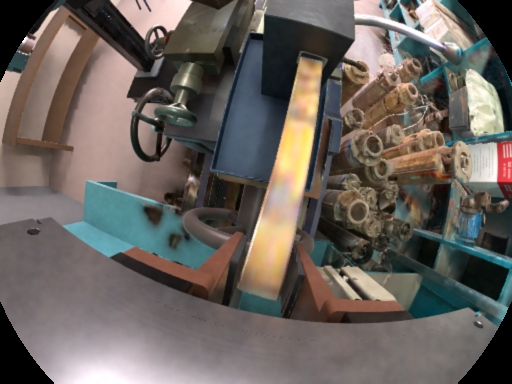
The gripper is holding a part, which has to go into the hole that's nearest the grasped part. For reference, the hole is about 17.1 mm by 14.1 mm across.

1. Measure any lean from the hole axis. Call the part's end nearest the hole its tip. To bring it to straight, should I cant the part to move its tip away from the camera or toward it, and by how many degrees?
Tip toward the camera, 8°
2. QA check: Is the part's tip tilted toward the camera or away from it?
The tip is tilted 8° away from the camera.
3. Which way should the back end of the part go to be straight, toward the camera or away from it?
Away from the camera, by 8°.
